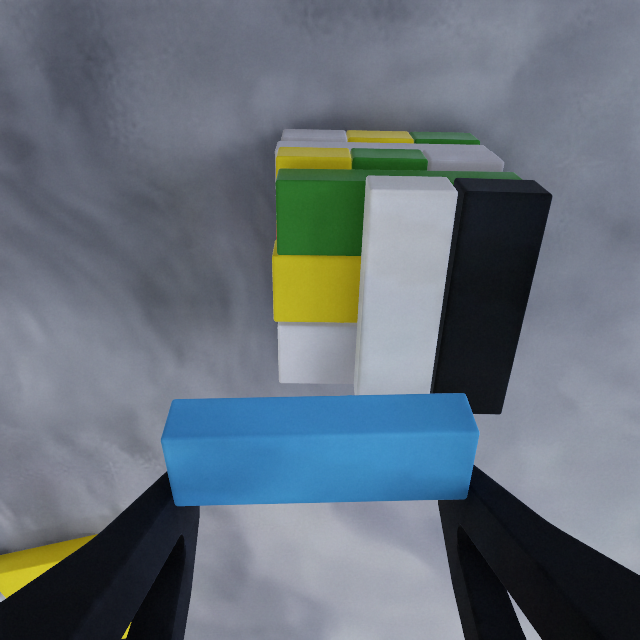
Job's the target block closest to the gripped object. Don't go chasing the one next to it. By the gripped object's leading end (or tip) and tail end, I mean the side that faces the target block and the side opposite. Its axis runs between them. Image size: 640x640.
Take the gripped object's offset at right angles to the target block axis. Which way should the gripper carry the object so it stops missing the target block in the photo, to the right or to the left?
It should carry it to the left.

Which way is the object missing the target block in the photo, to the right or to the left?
It's missing it to the right.

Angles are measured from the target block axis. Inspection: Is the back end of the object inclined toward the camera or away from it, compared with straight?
The back end is inclined 3.9° away from the camera.

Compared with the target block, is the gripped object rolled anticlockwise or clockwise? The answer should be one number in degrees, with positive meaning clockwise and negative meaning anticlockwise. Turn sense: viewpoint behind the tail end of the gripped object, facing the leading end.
-0.9

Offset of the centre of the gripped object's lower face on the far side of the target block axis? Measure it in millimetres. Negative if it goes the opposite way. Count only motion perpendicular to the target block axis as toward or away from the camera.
12.3

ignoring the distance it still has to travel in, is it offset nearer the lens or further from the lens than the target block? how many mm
further from the lens, 12.3 mm
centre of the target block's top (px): (315, 291)
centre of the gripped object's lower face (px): (319, 428)
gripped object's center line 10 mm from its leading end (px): (321, 471)
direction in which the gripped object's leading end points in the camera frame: [-0.02, -0.55, 0.84]

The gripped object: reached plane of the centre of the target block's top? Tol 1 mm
no
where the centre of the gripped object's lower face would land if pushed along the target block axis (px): (319, 338)
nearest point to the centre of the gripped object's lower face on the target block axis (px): (315, 372)
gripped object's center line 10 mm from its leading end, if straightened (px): (319, 468)
